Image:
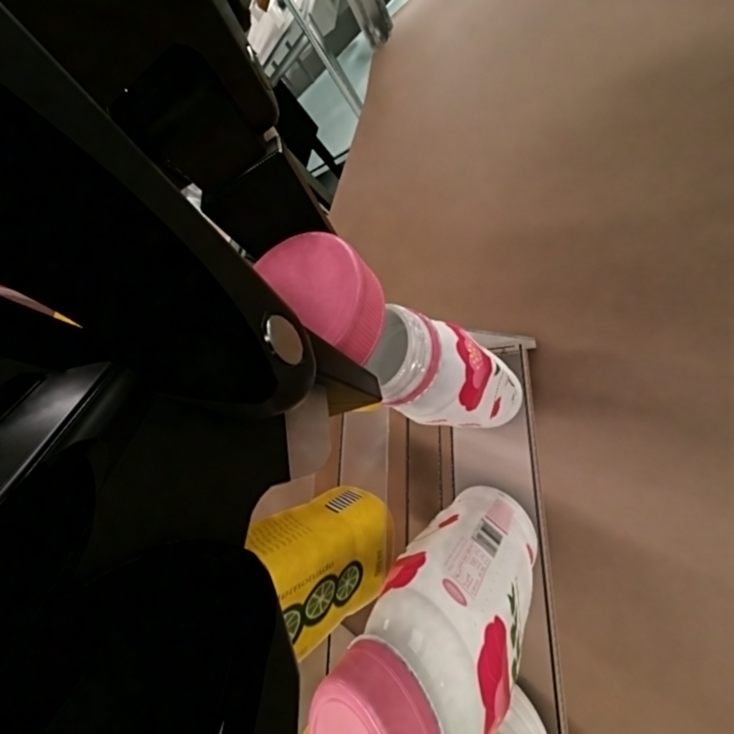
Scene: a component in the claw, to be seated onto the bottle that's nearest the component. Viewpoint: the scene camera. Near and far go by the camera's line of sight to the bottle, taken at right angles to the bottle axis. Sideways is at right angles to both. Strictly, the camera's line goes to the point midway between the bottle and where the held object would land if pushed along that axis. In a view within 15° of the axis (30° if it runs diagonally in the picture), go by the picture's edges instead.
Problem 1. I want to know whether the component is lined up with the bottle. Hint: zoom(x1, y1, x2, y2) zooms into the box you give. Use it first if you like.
zoom(230, 170, 520, 460)
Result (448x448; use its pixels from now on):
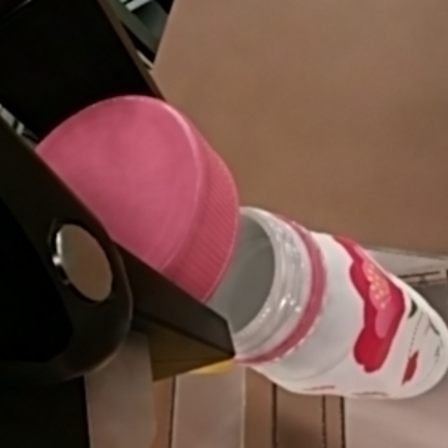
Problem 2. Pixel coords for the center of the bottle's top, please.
(217, 274)
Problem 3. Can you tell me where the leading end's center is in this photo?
(131, 236)
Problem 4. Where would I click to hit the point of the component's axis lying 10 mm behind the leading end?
(93, 208)
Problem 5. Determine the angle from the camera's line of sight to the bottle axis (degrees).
40.7°
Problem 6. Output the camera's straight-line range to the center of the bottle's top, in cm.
8.3 cm
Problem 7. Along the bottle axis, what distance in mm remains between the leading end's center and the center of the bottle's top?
26.2 mm
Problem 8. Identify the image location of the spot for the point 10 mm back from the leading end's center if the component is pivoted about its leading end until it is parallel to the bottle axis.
(80, 215)
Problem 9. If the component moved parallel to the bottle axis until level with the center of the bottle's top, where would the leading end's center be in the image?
(218, 272)
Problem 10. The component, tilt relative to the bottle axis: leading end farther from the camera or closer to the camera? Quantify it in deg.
Farther, 12.8°
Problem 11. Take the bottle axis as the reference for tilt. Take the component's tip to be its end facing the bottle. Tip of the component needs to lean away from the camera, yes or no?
No
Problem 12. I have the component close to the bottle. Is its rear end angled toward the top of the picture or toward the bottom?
Top
